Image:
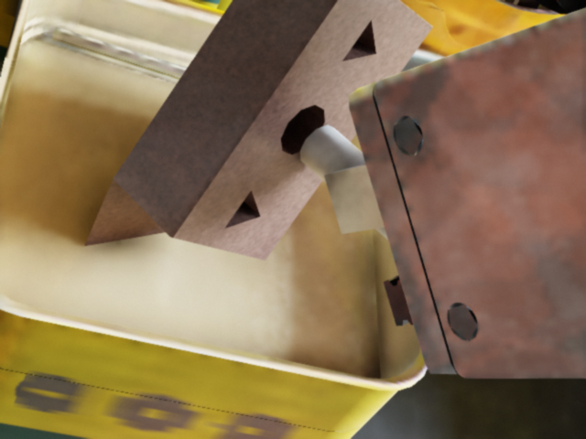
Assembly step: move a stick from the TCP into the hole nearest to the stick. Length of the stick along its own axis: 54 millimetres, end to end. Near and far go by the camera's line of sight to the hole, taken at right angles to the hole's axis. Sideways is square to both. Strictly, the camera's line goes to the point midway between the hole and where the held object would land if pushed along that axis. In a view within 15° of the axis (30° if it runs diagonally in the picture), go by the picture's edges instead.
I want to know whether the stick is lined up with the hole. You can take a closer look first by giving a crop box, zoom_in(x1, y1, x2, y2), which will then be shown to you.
zoom_in(250, 70, 380, 200)
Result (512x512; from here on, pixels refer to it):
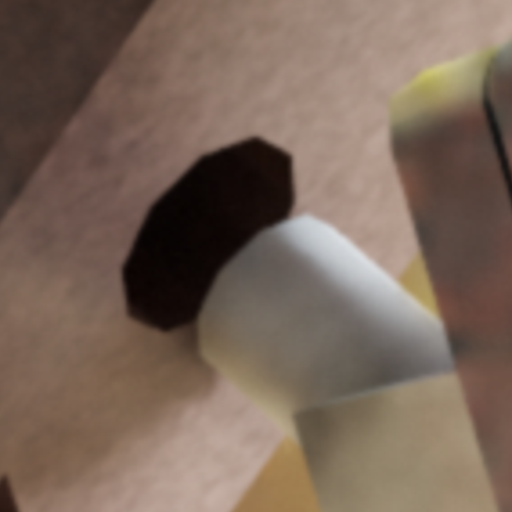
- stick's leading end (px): (267, 291)
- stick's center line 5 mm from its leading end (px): (314, 334)
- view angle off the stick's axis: 58°
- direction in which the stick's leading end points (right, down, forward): [-0.62, -0.60, 0.51]
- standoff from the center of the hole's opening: 1 mm
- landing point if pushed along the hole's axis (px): (260, 285)
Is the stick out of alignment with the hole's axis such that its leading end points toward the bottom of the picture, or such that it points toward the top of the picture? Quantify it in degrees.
1° up
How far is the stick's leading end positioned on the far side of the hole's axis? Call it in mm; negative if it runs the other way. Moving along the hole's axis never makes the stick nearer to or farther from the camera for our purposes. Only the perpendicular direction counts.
+9
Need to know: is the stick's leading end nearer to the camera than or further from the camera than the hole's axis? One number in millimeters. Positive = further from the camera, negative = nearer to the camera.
+9
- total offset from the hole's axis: 9 mm
